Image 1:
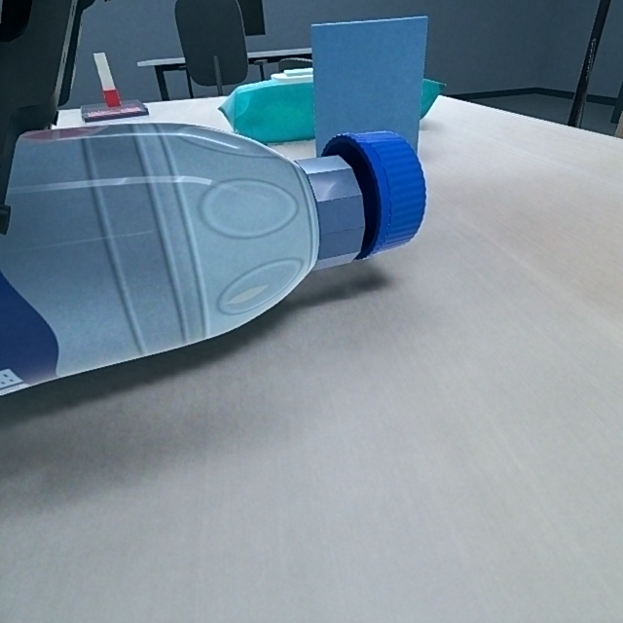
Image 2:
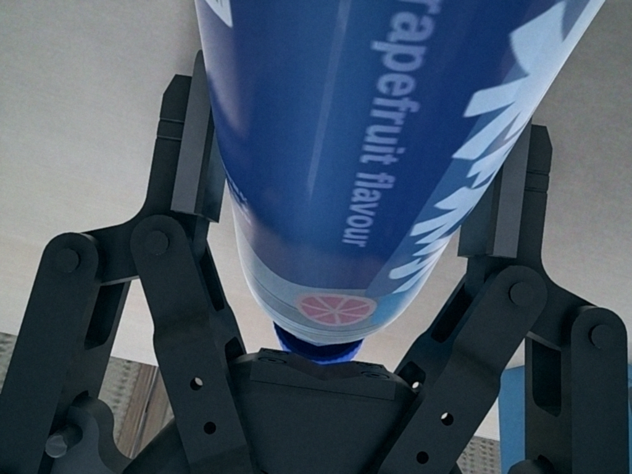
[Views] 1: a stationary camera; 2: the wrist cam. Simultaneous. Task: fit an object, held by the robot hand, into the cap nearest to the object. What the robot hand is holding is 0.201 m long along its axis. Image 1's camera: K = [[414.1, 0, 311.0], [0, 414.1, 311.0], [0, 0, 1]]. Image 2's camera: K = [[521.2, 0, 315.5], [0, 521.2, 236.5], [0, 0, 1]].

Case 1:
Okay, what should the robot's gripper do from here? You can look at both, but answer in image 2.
Swing the object's rear end 3° to the left, pivoting on its leading end. Shift the object 3.0 mm toward the viewer. Then slide it straight in.
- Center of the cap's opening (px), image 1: (345, 200)
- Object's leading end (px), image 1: (338, 210)
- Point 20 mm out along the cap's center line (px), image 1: (291, 211)
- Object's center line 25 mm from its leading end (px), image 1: (268, 222)
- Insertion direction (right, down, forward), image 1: [0.89, -0.28, 0.37]
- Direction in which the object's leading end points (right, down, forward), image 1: [0.91, -0.23, 0.34]
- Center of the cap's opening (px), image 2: (321, 314)
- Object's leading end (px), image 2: (322, 305)
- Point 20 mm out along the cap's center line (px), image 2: (322, 294)
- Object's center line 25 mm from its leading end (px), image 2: (327, 280)
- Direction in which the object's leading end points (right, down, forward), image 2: [-0.06, 0.48, 0.88]
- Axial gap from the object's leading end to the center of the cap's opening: 2.8 mm
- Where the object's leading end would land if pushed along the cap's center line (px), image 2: (322, 307)
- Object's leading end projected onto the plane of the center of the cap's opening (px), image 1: (345, 209)

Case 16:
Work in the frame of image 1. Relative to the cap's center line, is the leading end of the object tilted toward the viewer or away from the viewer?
Toward

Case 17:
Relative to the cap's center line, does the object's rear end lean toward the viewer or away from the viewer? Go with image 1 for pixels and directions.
Away

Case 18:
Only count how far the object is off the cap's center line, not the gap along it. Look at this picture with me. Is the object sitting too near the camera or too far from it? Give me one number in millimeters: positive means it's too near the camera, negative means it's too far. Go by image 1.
-1.0 mm

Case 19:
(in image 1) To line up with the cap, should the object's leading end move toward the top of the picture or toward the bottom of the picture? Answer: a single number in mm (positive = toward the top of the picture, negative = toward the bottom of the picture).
2.8
